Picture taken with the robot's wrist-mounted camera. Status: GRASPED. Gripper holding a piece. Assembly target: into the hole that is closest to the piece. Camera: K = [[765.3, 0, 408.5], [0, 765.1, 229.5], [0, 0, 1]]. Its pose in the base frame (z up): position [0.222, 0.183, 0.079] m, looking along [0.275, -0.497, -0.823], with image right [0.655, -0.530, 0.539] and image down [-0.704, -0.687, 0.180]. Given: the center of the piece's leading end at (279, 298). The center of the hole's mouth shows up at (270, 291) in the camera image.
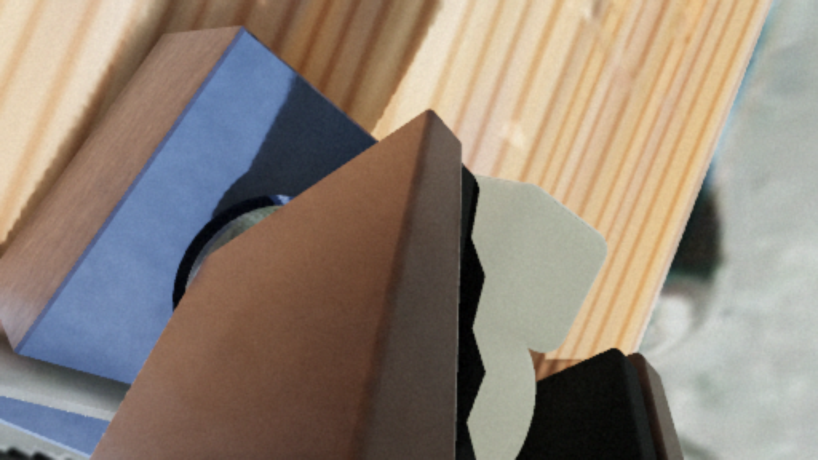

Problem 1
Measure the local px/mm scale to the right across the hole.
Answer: 7.3

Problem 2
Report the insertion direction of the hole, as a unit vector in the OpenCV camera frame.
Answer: [-0.54, -0.18, 0.82]

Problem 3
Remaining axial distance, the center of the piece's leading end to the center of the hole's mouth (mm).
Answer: 3.5 mm

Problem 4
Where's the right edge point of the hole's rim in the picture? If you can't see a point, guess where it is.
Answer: (355, 276)

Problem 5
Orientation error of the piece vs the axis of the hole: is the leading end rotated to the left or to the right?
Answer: right

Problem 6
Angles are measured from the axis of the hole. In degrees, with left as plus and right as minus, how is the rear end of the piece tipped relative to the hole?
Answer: +3°

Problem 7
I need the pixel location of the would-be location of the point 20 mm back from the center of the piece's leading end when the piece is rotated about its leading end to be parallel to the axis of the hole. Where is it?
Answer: (354, 346)

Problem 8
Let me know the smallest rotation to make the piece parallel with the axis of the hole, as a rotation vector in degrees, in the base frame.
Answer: [3, 1, 0]

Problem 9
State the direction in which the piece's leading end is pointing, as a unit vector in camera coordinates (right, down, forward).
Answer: [-0.50, -0.16, 0.85]

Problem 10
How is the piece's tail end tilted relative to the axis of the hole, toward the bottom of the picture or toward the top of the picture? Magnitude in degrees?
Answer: 1° up

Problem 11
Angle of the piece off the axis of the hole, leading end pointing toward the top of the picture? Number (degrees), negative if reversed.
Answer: -1

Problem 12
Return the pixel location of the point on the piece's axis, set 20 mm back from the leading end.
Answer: (346, 343)

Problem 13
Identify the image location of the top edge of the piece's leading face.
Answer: (274, 205)

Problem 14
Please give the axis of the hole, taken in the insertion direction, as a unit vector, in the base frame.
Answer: [0.00, 0.00, -1.00]

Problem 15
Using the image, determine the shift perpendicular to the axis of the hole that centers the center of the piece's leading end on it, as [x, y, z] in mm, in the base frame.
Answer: [0.2, -0.1, 0.0]

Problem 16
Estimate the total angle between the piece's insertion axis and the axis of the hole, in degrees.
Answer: 3
